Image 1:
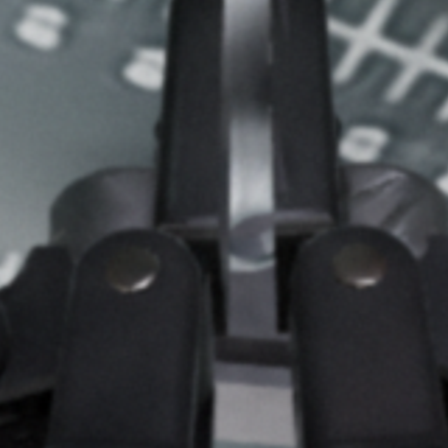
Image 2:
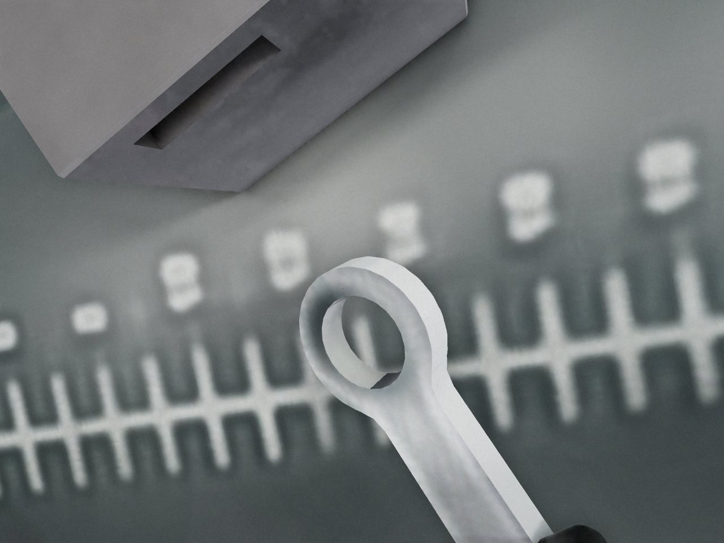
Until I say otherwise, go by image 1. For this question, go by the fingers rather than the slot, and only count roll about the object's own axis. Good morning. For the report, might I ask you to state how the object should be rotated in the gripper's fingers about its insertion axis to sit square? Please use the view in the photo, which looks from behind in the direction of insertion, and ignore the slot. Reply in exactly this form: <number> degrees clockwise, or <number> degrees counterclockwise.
14 degrees clockwise
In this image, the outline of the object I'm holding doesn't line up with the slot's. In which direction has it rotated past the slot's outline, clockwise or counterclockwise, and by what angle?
Counterclockwise, 21°.
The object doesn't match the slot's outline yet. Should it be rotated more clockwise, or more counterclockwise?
It should be rotated more clockwise.
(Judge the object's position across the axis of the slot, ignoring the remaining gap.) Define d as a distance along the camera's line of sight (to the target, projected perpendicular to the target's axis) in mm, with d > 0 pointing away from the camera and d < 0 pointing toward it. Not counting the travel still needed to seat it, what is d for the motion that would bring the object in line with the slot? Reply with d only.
-3
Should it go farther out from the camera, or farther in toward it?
Farther in toward the camera, 3 mm.
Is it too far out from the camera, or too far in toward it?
Too far out from the camera, 3 mm.
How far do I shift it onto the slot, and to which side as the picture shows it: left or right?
1 mm to the left
